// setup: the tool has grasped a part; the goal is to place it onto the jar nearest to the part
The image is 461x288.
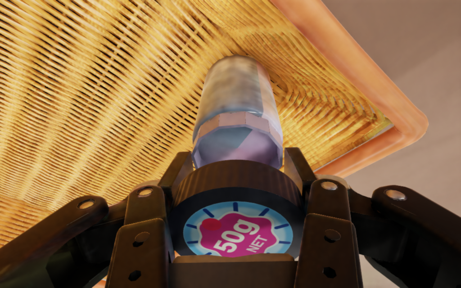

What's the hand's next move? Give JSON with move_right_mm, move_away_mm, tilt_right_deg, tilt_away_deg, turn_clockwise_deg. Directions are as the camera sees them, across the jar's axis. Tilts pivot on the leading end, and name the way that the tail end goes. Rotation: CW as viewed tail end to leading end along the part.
{"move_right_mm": -0.2, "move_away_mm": -0.1, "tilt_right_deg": 1, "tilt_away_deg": 8, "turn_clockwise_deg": 0}

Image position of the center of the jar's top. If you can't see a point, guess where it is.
x=237, y=160

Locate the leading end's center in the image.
x=237, y=208

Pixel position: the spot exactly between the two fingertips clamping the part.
x=240, y=165

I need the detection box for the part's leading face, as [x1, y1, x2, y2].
[174, 158, 302, 245]

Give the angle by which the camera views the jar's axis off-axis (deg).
46

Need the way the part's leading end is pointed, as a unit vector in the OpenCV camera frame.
[0.04, -0.56, 0.82]

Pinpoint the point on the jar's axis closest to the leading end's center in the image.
x=237, y=208

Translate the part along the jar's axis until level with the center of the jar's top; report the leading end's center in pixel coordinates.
x=237, y=161

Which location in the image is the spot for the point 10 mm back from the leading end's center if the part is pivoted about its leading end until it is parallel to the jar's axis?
x=237, y=231
